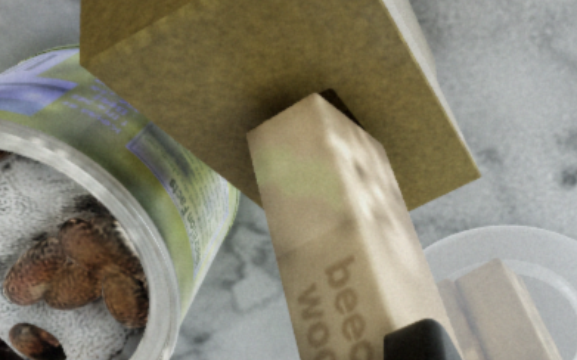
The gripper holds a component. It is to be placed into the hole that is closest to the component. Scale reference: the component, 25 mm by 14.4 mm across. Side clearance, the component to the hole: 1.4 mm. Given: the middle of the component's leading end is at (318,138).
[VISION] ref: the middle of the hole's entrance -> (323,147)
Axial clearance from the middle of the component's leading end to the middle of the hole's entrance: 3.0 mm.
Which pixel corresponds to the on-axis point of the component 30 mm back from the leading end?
(368,297)
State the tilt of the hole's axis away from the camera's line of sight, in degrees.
52.8 degrees
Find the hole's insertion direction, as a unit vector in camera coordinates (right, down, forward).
[-0.27, -0.73, 0.63]
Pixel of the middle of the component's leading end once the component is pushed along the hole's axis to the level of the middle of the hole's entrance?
(314,125)
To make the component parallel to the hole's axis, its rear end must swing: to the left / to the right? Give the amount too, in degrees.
Left, 1.0 degrees
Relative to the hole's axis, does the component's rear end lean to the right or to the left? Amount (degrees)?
Right, 1.0 degrees
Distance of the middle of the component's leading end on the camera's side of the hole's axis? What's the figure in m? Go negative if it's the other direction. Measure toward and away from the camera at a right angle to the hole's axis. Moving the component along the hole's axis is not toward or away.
+0.0070
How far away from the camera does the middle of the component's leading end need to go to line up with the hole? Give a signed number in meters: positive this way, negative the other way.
+0.0070
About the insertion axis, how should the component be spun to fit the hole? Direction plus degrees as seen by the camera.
CW 6.5°
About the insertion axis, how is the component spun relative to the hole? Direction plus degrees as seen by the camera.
CCW 6.5°
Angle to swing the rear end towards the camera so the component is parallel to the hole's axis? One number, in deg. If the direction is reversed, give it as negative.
+5.9
